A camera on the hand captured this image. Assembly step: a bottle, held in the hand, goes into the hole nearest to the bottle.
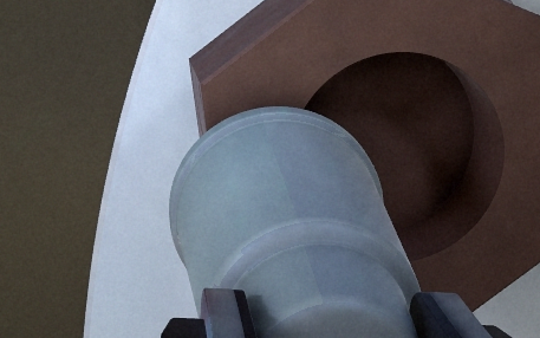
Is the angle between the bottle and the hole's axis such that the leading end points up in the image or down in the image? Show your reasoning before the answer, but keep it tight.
Leading end at [273, 205]
50 mm back along its center line: [312, 318]
If it were straight, that would be at [323, 301]
The difference has a component of 17.0 px down in the image
At about 5.47 px/mm, that's 17.0 / 5.47 = 3.1 mm
Its back end leans asin(3.1 / 50) = 4° that way, so its leading end points up in the image
Final answer: up
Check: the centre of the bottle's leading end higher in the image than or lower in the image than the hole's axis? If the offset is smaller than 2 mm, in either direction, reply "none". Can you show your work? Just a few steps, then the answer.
Leading end at [273, 205], hole at [397, 159]
Gap along the axis ≈ 2.2 mm
Pushed straight in, it lands at [272, 202]
Its miss has a component of 41.0 px down in the image
Scale that way ≈ 4.33 px/mm
Offset = 41.0 / 4.33 = 9.5 mm
Final answer: lower
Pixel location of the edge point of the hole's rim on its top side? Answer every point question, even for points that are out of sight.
[401, 51]
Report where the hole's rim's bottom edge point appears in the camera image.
[392, 263]
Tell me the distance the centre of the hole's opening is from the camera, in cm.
23.1 cm
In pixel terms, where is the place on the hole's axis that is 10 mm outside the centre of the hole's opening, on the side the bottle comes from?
[410, 173]
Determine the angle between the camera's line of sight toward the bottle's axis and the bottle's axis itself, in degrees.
24
